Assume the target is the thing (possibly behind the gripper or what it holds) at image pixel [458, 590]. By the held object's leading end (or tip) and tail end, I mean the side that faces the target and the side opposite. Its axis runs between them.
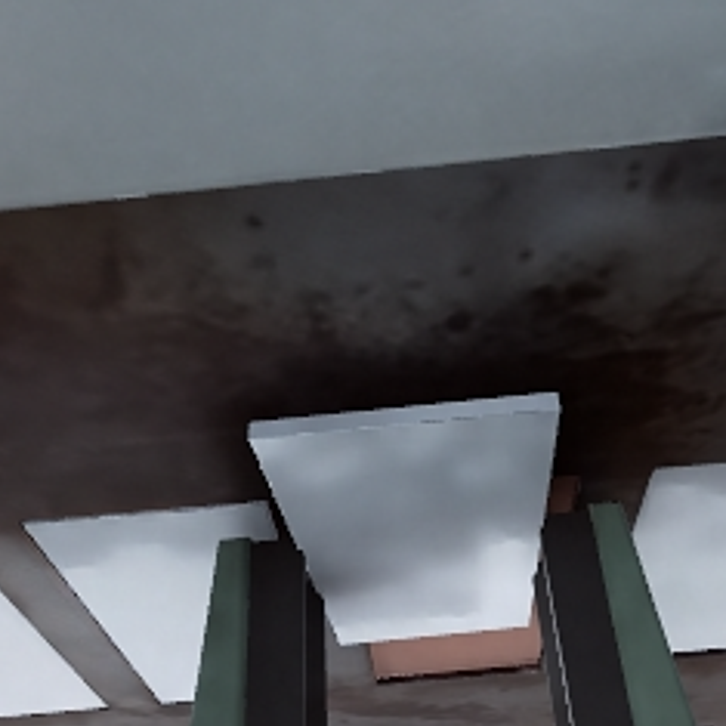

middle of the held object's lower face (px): (422, 541)
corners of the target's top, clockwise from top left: (336, 482), (580, 462), (539, 662), (375, 676)
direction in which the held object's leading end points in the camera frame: [-0.09, -0.85, 0.52]
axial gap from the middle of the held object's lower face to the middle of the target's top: 5.8 mm
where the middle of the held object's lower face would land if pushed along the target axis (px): (419, 508)

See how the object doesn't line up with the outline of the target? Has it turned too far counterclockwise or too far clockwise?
counterclockwise

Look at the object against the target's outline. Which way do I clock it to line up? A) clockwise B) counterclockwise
A

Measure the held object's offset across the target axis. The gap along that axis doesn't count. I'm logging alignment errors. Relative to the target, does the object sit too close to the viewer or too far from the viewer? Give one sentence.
It sits too close to the viewer.

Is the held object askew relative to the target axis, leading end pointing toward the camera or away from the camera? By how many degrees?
5° toward

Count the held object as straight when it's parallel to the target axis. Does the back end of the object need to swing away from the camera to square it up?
No
